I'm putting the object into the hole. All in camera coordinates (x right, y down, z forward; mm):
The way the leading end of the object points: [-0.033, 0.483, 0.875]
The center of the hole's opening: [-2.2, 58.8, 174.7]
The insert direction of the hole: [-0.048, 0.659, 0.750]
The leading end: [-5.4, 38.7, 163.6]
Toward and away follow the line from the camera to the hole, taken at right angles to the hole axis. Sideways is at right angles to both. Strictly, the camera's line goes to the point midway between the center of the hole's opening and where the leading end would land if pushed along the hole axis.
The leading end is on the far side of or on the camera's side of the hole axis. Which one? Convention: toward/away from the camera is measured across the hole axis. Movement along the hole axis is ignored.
far side

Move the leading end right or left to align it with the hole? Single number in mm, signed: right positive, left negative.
+4.7

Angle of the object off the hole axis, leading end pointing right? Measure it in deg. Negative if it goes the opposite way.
0

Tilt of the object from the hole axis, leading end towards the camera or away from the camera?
away
